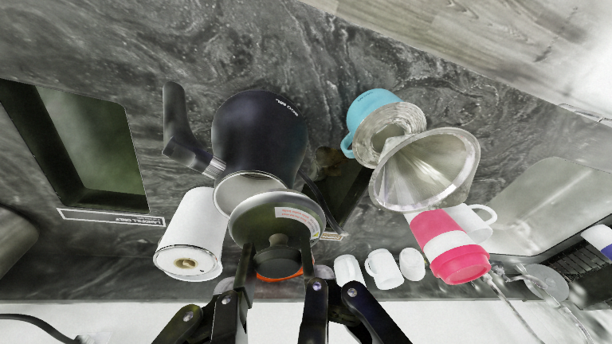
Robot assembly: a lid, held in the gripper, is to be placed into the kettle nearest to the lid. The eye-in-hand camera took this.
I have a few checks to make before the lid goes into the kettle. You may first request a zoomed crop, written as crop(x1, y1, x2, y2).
crop(150, 90, 370, 310)
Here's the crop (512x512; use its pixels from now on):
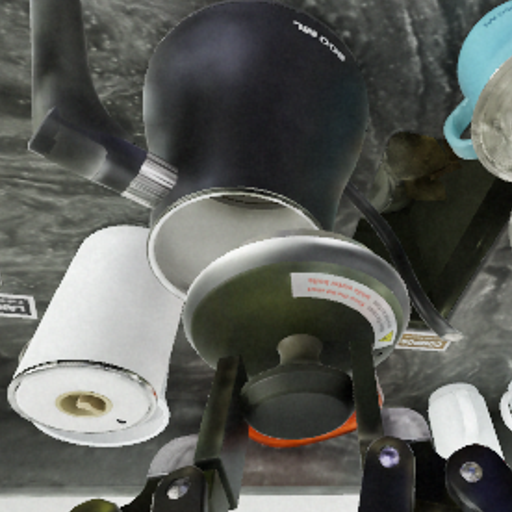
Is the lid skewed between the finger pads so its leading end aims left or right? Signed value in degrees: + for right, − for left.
0
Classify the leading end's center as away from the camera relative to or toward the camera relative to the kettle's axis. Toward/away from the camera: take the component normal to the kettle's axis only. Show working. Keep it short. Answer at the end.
Leading end at (300, 293), kettle at (241, 259)
Gap along the axis ≈ 34.0 mm
Pushed straight in, it lands at (300, 233)
Its miss has a component of 29.2 px toward the camera
Scale that way ≈ 1.59 px/mm
Offset = 29.2 / 1.59 = 18.4 mm
Final answer: toward
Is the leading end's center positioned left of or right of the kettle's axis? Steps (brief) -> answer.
Leading end at (300, 293), kettle at (241, 259)
Gap along the axis ≈ 34.0 mm
Pushed straight in, it lands at (300, 233)
Its miss has a component of 57.1 px right
Scale that way ≈ 2.26 px/mm
Offset = 57.1 / 2.26 = 25.3 mm
Final answer: right
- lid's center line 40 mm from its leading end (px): (299, 393)
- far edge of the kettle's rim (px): (240, 312)
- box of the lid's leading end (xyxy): [207, 227, 388, 346]
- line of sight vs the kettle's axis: 46°
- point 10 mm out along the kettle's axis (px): (238, 276)
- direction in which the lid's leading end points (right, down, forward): [-0.10, -0.62, 0.78]
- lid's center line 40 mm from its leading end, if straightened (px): (300, 392)
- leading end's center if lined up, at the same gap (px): (232, 322)
